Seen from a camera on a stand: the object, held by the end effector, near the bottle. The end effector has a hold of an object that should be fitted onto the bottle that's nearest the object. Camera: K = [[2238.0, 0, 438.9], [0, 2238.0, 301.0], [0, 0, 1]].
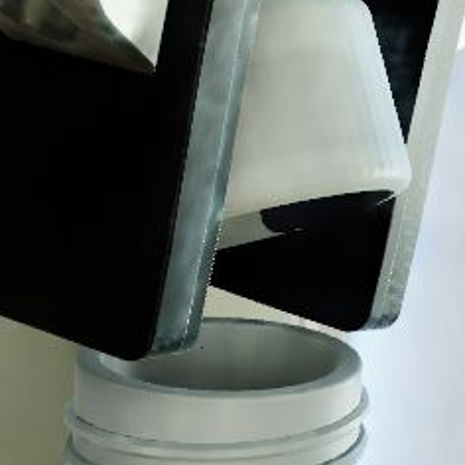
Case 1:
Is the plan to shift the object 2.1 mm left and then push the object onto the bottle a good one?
No. Swing the object's tail end 15° right and 19° towards the camera, pivoting on its lower end. Then make that move, and guide it straight on.
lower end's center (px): (247, 228)
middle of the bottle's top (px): (220, 354)
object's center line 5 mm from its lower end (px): (234, 172)
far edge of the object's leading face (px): (260, 241)
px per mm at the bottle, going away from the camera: 3.2
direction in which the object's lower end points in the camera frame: [0.24, 0.97, -0.04]
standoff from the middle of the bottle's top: 11.5 mm
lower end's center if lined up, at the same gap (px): (223, 226)
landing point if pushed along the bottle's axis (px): (243, 355)
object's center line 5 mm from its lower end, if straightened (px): (249, 171)
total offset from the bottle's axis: 2.1 mm
